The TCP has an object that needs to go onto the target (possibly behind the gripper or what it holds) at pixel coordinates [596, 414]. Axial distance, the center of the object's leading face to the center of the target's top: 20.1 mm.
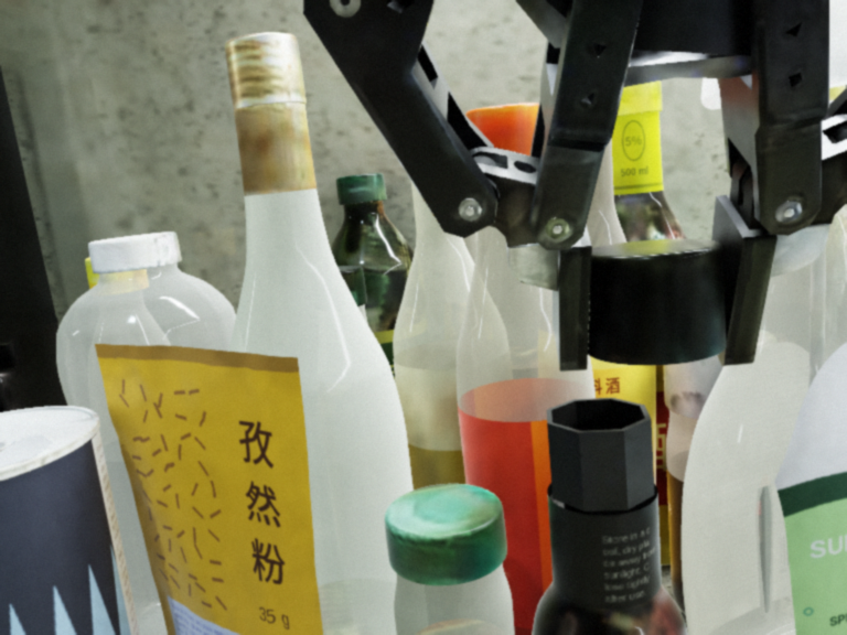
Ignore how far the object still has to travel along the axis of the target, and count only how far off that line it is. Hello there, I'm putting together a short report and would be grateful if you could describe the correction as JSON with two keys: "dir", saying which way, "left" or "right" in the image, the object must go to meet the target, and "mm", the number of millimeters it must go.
{"dir": "left", "mm": 15.1}

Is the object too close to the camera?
Yes.
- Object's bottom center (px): (653, 347)
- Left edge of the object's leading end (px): (583, 350)
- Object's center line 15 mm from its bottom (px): (650, 288)
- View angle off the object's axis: 75.6°
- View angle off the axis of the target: 70.2°
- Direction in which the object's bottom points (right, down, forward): [0.11, 0.98, 0.18]
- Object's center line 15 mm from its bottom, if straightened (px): (651, 289)
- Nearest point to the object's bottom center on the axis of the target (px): (592, 342)
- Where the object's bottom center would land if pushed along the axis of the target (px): (656, 423)
